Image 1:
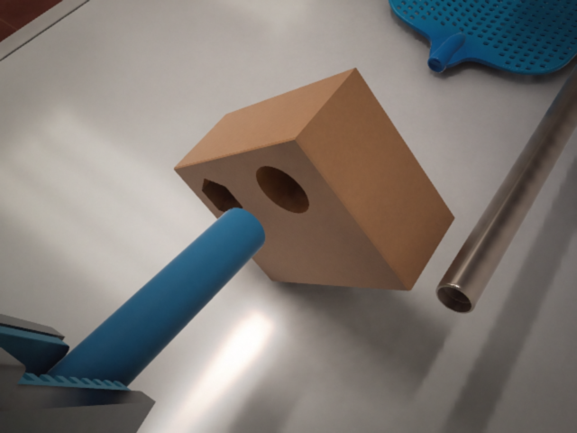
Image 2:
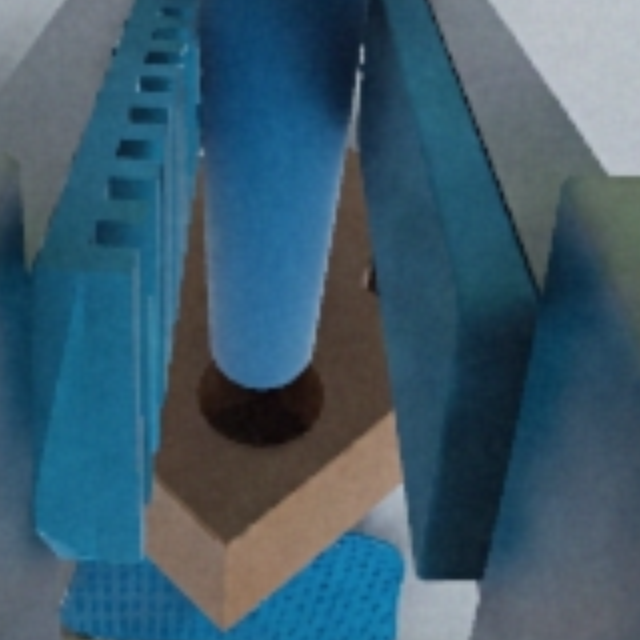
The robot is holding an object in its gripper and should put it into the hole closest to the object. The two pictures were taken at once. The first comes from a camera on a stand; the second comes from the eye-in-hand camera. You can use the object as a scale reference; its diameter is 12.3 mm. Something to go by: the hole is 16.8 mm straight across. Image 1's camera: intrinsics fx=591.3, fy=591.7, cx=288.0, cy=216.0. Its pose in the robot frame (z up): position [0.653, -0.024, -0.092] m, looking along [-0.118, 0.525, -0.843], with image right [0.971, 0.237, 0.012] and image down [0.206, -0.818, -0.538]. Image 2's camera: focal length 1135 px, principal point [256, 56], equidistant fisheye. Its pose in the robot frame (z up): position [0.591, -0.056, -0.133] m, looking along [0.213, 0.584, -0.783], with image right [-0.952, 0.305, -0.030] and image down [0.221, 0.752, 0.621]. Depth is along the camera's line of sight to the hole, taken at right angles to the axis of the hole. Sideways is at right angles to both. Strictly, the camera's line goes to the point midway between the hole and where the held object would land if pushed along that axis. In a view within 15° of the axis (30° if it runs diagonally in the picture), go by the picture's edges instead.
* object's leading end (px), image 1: [245, 228]
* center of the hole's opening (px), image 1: [282, 190]
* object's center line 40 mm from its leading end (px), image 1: [130, 338]
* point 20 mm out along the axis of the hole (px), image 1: [237, 245]
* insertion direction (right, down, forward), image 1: [0.55, -0.70, 0.45]
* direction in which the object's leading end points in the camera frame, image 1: [0.52, -0.54, 0.66]
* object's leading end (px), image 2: [261, 342]
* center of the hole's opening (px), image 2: [260, 393]
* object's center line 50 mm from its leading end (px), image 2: [275, 111]
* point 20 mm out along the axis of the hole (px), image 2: [267, 299]
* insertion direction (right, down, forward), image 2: [-0.04, 0.78, 0.62]
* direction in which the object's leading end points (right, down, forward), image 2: [-0.02, 0.59, 0.81]
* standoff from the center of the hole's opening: 16.8 mm
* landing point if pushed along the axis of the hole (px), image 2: [256, 418]
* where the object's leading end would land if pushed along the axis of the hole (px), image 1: [283, 182]

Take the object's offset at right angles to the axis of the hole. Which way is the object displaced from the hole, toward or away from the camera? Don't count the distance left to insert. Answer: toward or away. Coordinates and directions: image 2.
toward

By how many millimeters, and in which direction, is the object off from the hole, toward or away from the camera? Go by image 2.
4.1 mm toward the camera

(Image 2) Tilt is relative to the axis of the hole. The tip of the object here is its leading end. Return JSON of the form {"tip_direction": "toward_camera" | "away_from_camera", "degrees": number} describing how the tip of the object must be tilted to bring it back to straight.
{"tip_direction": "toward_camera", "degrees": 15}

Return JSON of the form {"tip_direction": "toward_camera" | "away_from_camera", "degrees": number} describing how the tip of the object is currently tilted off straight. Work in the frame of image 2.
{"tip_direction": "away_from_camera", "degrees": 15}
